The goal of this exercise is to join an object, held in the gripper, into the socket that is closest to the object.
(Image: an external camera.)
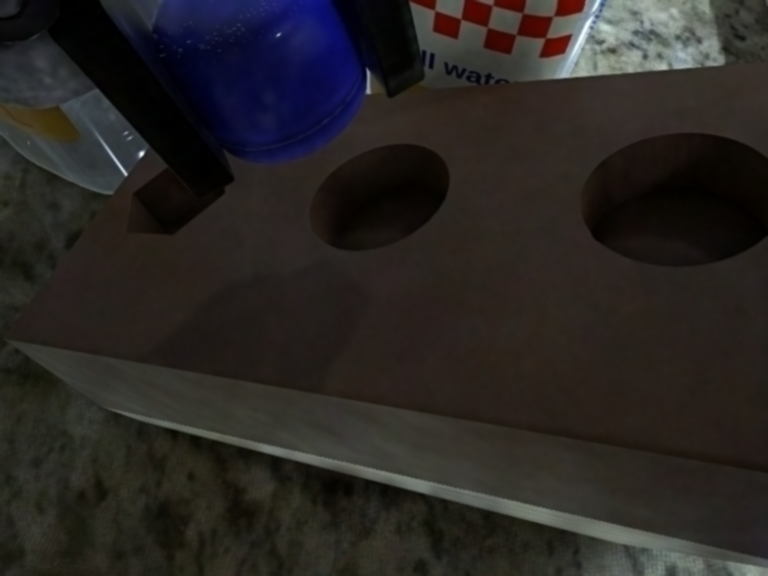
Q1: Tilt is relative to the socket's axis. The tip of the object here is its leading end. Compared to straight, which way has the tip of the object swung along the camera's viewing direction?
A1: Away from the camera
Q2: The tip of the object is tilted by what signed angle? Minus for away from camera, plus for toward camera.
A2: -9°
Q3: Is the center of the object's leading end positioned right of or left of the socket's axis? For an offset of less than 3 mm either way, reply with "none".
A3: left
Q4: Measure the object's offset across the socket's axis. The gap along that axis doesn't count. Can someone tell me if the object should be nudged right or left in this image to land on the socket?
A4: It should be nudged right.
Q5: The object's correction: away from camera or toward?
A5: Away from the camera.
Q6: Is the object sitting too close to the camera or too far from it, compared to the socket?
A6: Too close
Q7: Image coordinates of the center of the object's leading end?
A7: (292, 104)
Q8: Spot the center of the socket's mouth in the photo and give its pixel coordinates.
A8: (376, 193)
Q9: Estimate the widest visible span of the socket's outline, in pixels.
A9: 150
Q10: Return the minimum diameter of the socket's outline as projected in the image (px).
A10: 94
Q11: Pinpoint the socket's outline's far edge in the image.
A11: (356, 155)
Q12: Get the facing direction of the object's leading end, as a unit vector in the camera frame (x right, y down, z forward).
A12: [0.26, 0.50, 0.83]
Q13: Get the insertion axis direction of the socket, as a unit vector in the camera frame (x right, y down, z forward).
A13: [0.32, 0.60, 0.73]
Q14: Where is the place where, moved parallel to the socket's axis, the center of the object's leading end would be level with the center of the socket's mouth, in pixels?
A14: (350, 217)
